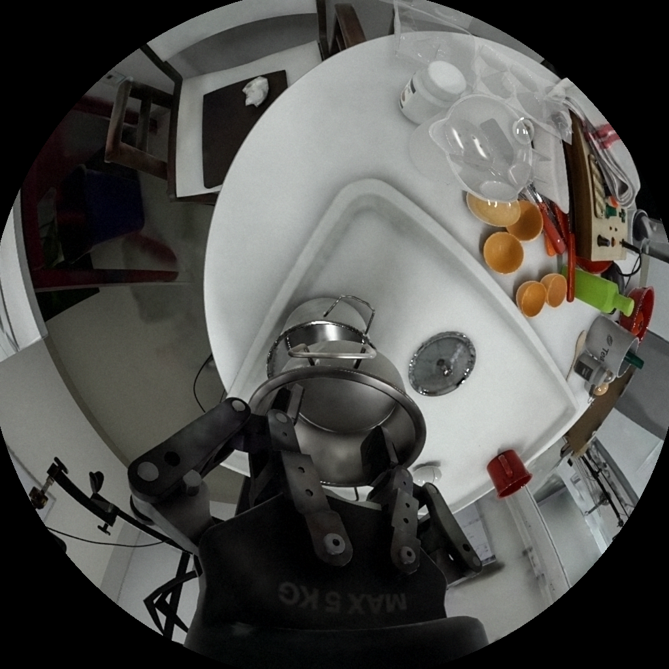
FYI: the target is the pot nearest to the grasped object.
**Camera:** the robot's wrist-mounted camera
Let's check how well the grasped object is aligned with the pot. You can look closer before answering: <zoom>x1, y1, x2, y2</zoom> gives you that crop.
<zoom>230, 260, 500, 530</zoom>
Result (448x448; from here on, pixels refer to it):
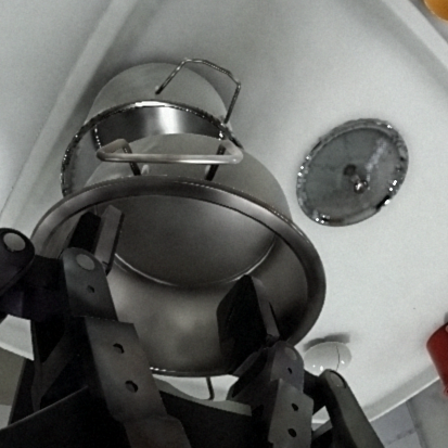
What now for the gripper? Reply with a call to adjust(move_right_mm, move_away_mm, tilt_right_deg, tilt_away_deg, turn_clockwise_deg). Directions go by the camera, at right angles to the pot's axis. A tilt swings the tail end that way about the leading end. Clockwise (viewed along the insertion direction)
adjust(-13.5, 8.2, 8, 1, 0)
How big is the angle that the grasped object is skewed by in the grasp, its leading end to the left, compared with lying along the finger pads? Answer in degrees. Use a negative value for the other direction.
-1
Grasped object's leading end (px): [185, 221]
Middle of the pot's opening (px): [154, 190]
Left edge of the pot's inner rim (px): [65, 189]
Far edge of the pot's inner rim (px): [156, 255]
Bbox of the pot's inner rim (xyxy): [66, 108, 245, 254]
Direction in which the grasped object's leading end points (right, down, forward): [0.13, -0.42, 0.90]
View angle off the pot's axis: 36 degrees
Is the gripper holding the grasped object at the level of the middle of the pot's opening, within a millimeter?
No
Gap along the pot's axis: 34 mm
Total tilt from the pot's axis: 8 degrees
